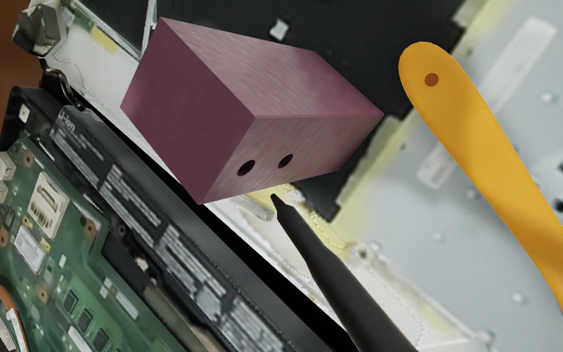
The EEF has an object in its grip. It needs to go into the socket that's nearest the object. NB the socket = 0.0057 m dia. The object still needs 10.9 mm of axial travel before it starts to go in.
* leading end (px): (272, 195)
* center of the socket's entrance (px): (246, 168)
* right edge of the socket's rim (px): (254, 160)
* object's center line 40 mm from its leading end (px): (374, 334)
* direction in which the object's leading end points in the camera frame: [-0.45, -0.56, 0.70]
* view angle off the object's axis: 47°
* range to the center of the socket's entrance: 10.8 cm
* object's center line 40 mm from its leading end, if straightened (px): (396, 334)
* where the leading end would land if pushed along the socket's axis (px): (244, 163)
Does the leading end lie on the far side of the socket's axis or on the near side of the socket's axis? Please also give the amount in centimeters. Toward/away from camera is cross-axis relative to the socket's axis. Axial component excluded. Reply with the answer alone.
near side, 0.26 cm
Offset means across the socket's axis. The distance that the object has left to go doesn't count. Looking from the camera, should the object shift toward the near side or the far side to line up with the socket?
Far side
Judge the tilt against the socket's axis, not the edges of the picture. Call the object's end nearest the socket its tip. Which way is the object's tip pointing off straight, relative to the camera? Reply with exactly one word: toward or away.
away
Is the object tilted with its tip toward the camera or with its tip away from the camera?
It's tilted 25° with its tip away from the camera.
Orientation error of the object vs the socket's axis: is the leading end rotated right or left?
right
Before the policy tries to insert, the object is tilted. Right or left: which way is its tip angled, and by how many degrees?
Right, 4 degrees
